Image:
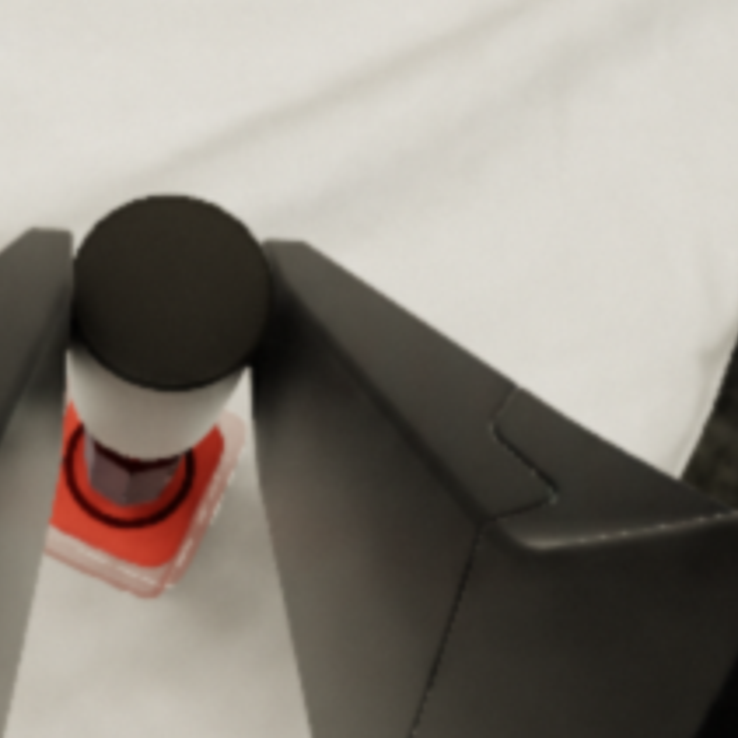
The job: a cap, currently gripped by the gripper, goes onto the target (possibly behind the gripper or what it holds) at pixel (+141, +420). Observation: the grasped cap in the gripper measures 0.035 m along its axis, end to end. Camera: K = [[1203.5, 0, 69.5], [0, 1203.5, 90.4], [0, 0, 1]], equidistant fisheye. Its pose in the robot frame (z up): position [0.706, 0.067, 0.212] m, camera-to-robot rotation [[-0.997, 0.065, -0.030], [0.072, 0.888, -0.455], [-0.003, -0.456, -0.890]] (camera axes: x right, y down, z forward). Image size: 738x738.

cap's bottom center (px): (148, 383)
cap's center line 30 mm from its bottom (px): (168, 304)
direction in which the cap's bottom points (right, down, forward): [0.01, 0.45, 0.89]
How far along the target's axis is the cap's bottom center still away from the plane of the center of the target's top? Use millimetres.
Hard to tell from nearly end-on: probably 3 to 18 mm. A side view would settle it.
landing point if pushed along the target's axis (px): (144, 400)
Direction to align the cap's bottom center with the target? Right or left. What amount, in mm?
left, 0.4 mm
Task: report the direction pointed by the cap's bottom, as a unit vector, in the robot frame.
[-0.01, -0.01, -1.00]
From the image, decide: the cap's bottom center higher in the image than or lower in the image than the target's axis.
higher
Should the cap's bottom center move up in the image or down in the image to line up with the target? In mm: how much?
down, 2.3 mm
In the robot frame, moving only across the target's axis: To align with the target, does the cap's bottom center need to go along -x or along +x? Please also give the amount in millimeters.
+x, 0.5 mm
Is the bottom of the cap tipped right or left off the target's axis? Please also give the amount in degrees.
0 deg
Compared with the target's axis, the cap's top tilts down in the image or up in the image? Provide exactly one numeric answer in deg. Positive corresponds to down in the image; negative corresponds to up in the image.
0
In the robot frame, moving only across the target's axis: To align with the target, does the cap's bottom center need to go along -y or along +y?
+y
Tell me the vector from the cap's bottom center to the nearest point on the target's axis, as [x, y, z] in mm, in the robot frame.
[0.5, 2.3, 0.0]
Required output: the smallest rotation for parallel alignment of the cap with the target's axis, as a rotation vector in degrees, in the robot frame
[0, 0, 0]
